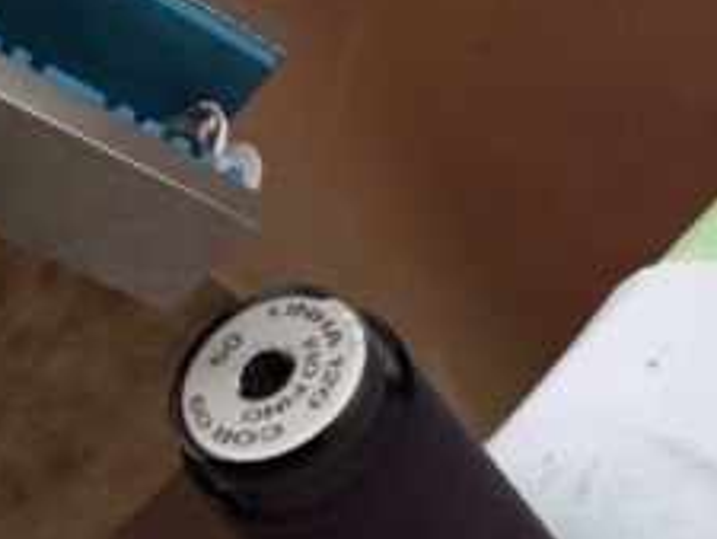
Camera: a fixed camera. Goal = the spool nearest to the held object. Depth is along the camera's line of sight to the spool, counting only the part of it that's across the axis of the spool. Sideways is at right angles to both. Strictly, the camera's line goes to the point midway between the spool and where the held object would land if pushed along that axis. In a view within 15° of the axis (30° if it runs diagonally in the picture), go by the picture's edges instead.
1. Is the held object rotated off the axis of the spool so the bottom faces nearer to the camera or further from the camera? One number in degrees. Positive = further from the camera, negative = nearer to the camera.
-7
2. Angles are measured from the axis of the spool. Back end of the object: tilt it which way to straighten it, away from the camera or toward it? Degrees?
Toward the camera, 7°
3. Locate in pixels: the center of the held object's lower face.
(206, 204)
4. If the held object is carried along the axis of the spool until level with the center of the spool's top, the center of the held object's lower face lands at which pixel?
(258, 273)
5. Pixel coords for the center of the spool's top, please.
(263, 370)
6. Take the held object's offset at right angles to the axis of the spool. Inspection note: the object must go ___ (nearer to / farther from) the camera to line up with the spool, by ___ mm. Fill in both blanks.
Nearer to, 18.0 mm
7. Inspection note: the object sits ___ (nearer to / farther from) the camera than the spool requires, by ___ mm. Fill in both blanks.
Farther from, 18.0 mm
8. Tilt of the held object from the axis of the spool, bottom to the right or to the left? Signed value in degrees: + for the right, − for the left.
10
